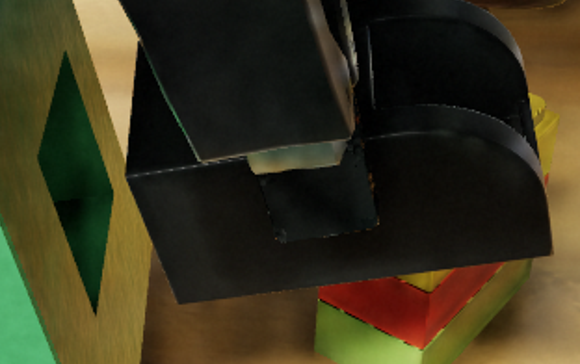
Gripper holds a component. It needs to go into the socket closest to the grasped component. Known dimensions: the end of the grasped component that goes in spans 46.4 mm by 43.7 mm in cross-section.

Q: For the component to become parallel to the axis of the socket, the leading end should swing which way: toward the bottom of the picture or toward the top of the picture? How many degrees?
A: 1 degree down
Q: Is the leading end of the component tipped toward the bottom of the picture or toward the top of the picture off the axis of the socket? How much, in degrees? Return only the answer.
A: 1 degree up
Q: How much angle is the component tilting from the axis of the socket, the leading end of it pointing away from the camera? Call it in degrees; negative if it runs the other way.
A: +1
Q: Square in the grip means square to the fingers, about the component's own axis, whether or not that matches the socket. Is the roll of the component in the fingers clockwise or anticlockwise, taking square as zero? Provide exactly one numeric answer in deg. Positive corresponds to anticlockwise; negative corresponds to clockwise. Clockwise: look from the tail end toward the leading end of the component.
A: +9
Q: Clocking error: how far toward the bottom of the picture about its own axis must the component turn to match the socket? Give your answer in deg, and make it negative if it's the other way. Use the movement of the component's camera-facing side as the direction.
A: -10
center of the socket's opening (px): (79, 177)
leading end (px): (155, 169)
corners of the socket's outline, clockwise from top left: (62, 38), (114, 193), (96, 320), (37, 160)
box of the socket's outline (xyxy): [37, 38, 114, 320]
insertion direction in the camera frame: [-0.97, 0.14, 0.22]
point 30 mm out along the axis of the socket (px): (209, 158)
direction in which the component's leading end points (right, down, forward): [-0.96, 0.13, 0.23]
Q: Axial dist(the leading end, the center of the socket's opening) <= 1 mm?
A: no
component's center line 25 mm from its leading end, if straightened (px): (265, 152)
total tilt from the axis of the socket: 1 degree
